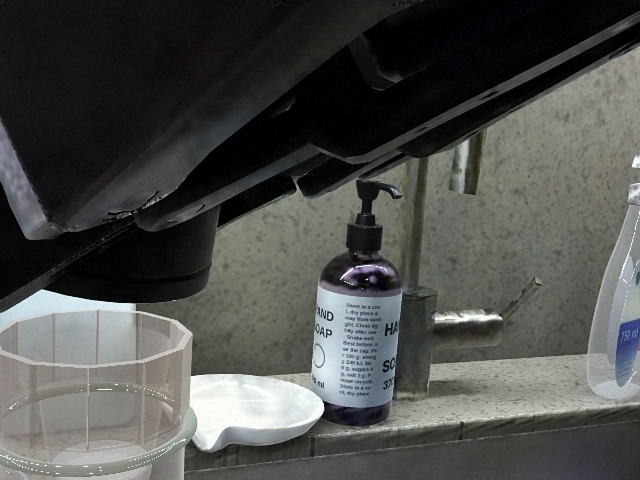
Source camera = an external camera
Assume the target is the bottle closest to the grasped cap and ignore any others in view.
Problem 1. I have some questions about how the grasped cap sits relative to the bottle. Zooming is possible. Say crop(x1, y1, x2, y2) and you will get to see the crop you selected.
crop(0, 130, 300, 430)
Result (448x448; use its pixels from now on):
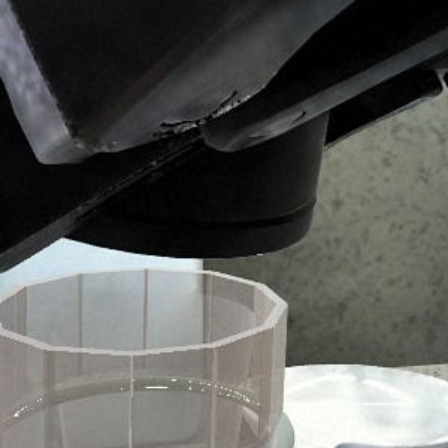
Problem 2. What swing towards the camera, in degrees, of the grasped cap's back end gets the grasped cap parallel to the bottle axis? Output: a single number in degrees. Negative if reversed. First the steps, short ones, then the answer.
If it were straight, the grasped cap would be seen about 79° from end-on
It's seen about 71° from end-on
Its back end leans 79 - 71 = 8° towards the camera, so its leading end points away from the camera
=> -8
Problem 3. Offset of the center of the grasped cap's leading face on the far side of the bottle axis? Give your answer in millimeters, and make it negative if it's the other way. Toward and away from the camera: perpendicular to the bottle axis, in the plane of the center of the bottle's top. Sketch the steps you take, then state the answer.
Leading end at [144, 191], bottle at [140, 305]
Gap along the axis ≈ 14.1 mm
Pushed straight on, it lands at [141, 303]
Its miss has a component of 1.4 px away from the camera
Scale that way ≈ 2.44 px/mm
Offset = 1.4 / 2.44 = 0.6 mm
=> 0.6
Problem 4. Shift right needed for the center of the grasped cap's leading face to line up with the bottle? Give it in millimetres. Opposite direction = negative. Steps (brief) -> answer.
Leading end at [144, 191], bottle at [140, 305]
Gap along the axis ≈ 14.1 mm
Pushed straight on, it lands at [141, 303]
Its miss has a component of 1.5 px right
Scale that way ≈ 8.52 px/mm
Offset = 1.5 / 8.52 = 0.2 mm
=> -0.2
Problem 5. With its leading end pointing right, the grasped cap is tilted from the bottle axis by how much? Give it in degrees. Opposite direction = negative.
-9
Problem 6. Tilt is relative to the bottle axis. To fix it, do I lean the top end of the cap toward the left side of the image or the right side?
Left side
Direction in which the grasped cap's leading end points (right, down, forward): [-0.25, 0.94, 0.24]
